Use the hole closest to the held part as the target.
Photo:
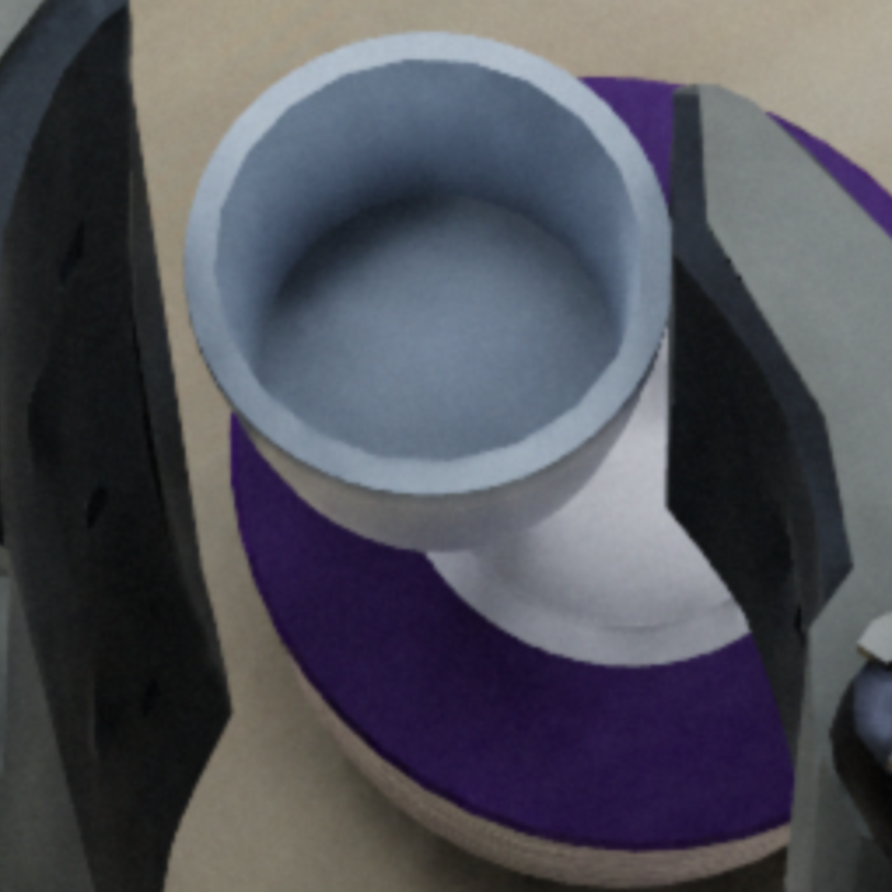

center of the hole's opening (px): (616, 428)
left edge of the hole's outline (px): (424, 413)
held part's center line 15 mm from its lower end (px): (430, 296)
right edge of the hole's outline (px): (811, 444)
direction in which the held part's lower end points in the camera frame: [0.09, 0.50, 0.86]
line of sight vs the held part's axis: 18°
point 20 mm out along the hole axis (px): (631, 345)
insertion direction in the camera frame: [0.08, 0.48, 0.87]
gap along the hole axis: 16 mm
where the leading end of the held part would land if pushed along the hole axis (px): (441, 435)
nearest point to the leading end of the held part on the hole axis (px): (627, 365)
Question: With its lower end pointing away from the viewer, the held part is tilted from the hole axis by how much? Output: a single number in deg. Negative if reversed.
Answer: -1
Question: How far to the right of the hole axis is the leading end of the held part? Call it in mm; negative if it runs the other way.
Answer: -13
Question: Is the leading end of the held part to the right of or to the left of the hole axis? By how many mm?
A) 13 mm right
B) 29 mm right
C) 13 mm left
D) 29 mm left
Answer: C
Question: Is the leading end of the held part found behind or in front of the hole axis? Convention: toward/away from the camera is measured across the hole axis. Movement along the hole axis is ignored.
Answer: in front
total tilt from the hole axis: 1°
